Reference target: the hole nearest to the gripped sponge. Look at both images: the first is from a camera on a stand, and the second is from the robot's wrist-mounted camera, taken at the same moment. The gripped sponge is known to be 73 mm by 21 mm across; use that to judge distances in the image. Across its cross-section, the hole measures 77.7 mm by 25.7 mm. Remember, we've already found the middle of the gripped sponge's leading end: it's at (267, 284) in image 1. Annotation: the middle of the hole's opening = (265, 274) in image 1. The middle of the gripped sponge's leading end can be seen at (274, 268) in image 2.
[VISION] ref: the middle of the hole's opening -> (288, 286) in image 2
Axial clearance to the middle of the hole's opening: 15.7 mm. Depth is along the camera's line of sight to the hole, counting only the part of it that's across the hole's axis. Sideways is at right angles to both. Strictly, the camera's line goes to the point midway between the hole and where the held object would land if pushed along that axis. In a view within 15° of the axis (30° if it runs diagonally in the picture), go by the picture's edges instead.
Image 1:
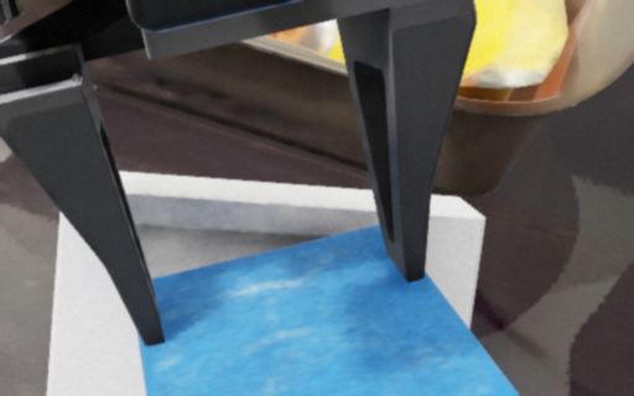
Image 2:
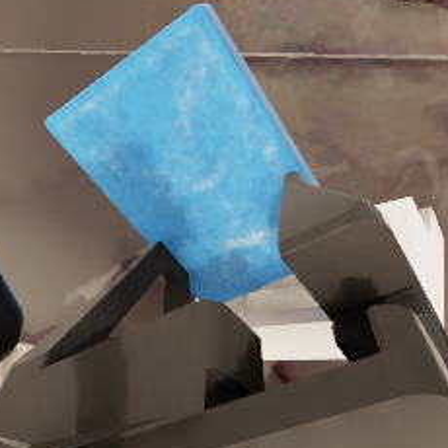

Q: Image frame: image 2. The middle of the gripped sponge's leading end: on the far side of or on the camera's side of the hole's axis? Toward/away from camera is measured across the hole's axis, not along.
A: Camera's side

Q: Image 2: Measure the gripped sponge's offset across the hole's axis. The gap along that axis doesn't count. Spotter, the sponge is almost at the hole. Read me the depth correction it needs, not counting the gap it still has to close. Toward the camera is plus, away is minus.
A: -2.3 mm

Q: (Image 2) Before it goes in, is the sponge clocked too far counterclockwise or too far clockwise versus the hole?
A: counterclockwise

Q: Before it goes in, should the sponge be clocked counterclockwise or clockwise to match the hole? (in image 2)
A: clockwise

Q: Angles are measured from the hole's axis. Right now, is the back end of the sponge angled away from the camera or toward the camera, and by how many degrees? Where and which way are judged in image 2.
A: Away from the camera, 4 degrees

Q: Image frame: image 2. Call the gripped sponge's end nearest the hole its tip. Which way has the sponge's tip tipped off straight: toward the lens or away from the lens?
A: Toward the lens, by 4°.
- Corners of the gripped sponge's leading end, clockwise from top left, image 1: (129, 282), (388, 220), (399, 287), (146, 349)
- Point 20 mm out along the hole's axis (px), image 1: (275, 295)
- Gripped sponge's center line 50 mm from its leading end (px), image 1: (300, 361)
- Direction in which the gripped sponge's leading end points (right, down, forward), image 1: [-0.19, -0.30, 0.93]
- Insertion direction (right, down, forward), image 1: [-0.18, -0.22, 0.96]
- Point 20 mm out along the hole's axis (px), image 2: (267, 260)
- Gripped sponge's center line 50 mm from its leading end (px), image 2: (213, 186)
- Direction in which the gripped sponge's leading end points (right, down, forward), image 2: [0.54, 0.76, 0.36]
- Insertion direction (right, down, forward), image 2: [0.55, 0.72, 0.43]
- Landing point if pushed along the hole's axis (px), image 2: (290, 289)
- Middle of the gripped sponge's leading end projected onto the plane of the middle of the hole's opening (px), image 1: (260, 269)
